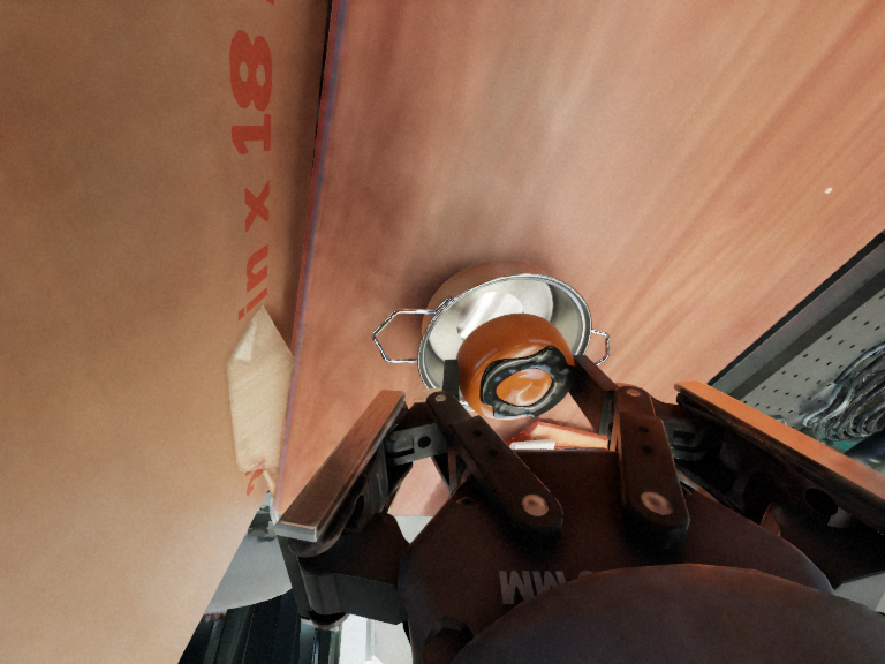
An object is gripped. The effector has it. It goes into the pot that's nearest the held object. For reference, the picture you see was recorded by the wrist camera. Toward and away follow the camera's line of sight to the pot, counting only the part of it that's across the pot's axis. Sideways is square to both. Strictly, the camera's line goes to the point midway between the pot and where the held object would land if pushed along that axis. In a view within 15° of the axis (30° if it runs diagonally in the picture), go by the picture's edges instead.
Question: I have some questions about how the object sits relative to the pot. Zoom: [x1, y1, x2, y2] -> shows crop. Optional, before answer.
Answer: [400, 190, 710, 500]
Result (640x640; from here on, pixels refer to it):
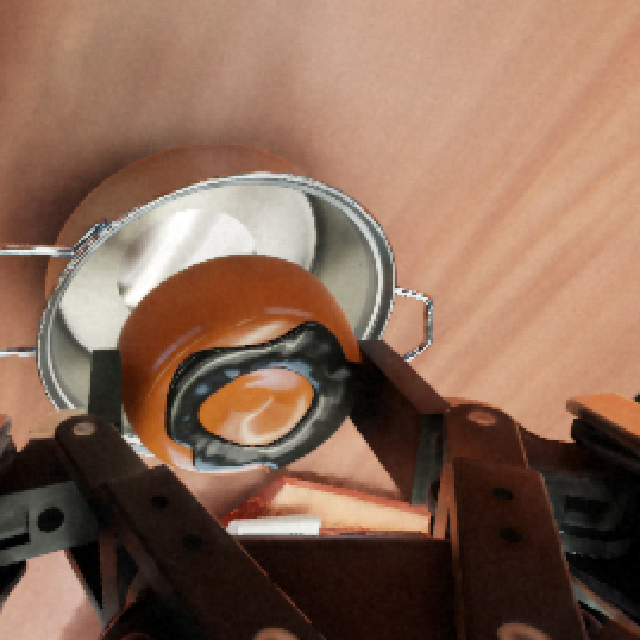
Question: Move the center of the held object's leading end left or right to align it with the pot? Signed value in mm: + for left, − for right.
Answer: 0.4
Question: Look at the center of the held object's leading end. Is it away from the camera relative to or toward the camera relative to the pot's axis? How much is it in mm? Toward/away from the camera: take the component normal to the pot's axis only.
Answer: toward, 0.2 mm
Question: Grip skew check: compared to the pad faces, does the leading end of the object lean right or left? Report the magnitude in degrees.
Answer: left, 9°
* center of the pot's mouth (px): (218, 339)
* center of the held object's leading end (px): (219, 339)
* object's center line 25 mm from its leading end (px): (251, 407)
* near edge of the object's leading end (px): (184, 263)
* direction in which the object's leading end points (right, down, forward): [-0.15, -0.60, 0.79]
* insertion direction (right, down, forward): [-0.15, -0.60, 0.78]
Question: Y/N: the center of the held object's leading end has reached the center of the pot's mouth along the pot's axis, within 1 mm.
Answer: yes
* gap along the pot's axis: 0.3 mm
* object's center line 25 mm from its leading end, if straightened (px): (252, 407)
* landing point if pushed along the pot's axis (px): (219, 338)
